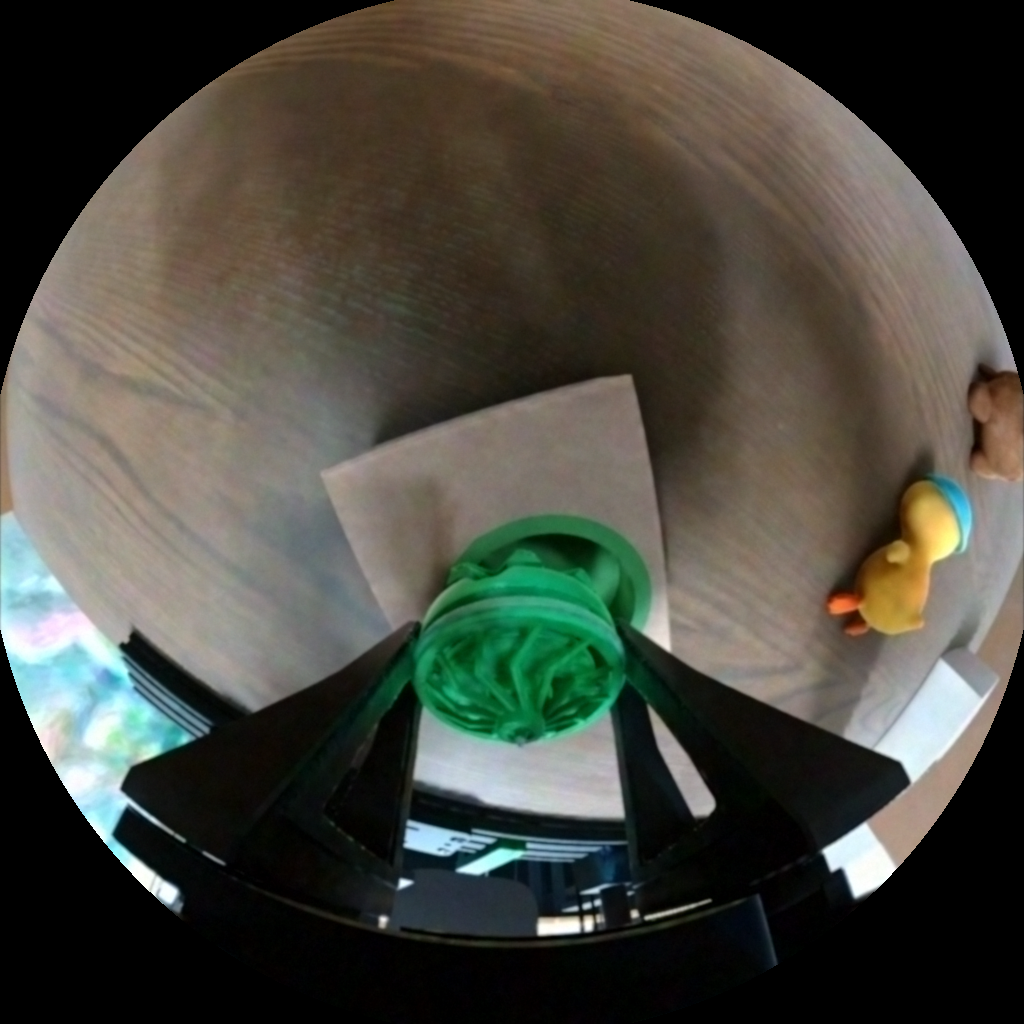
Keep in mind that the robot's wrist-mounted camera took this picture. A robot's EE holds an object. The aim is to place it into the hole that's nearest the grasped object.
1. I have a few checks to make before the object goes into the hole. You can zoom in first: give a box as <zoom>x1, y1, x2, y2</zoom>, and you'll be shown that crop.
<zoom>200, 460, 660, 920</zoom>
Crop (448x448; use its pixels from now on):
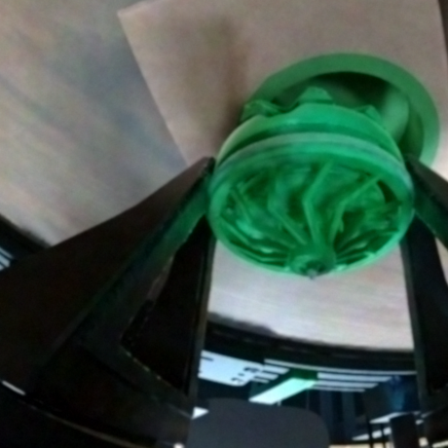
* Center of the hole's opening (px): [339, 151]
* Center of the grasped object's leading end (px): [308, 160]
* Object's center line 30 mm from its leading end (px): [310, 247]
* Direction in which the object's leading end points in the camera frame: [-0.01, -0.41, 0.91]
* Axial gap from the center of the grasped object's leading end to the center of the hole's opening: 4 mm
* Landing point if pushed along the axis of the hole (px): [308, 153]
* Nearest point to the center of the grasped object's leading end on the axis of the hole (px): [340, 159]
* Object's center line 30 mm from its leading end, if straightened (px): [311, 240]
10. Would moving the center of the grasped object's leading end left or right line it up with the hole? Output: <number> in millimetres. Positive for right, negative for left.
9
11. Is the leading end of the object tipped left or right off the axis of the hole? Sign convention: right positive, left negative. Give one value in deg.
0.6
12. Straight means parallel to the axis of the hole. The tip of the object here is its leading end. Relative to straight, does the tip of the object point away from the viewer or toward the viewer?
toward
